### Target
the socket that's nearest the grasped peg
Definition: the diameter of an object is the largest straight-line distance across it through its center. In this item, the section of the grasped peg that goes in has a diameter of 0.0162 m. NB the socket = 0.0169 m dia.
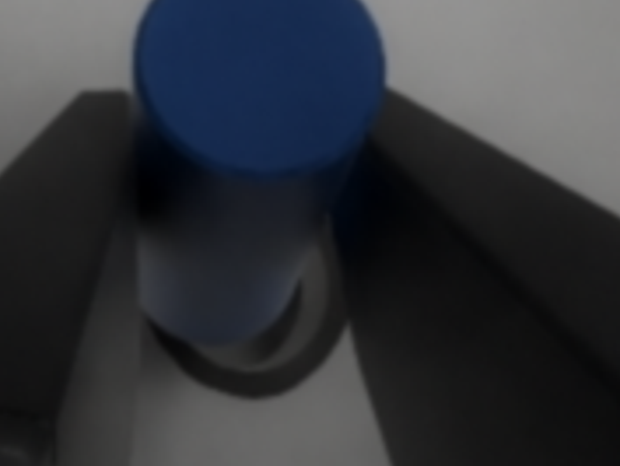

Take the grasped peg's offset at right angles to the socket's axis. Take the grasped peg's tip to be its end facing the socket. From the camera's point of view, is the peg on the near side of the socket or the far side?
The near side.

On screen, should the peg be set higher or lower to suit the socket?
lower

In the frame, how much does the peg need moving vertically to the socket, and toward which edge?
2.6 mm, toward the bottom edge

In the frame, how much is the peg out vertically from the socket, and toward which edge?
2.6 mm, toward the top edge

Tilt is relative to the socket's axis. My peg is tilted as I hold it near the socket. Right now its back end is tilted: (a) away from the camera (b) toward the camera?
b

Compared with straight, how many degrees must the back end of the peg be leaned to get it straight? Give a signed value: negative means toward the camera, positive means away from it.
+11°

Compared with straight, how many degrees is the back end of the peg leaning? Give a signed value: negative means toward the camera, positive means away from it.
-11°

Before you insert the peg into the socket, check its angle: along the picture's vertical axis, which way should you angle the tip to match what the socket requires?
Up

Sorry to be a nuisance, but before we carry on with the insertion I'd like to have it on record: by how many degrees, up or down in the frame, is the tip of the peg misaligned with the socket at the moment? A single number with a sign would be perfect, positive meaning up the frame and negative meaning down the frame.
-13°
